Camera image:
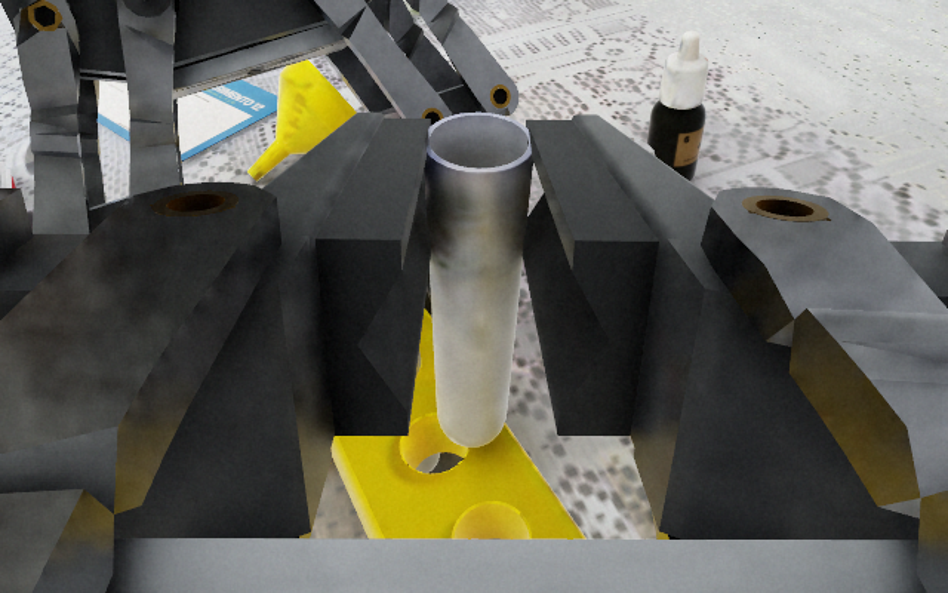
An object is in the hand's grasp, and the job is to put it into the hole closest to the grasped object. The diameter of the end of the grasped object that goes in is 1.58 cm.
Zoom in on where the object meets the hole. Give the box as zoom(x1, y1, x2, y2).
zoom(370, 190, 700, 520)
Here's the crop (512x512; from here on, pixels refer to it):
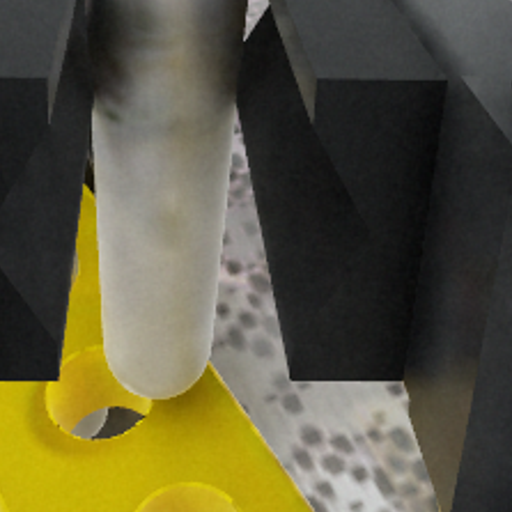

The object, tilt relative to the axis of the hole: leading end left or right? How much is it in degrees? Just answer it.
Left, 5°

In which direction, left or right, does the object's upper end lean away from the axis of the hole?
Right

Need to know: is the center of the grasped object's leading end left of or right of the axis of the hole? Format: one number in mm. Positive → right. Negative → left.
+9

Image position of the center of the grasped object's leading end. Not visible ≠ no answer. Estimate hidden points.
(156, 366)

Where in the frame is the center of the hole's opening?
(100, 391)

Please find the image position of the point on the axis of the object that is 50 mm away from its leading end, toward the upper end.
(163, 120)

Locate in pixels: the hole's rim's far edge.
(93, 348)

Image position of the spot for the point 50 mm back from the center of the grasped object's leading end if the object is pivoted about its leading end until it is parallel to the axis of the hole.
(123, 123)

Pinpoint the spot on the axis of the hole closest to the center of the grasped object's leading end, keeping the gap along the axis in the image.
(96, 376)
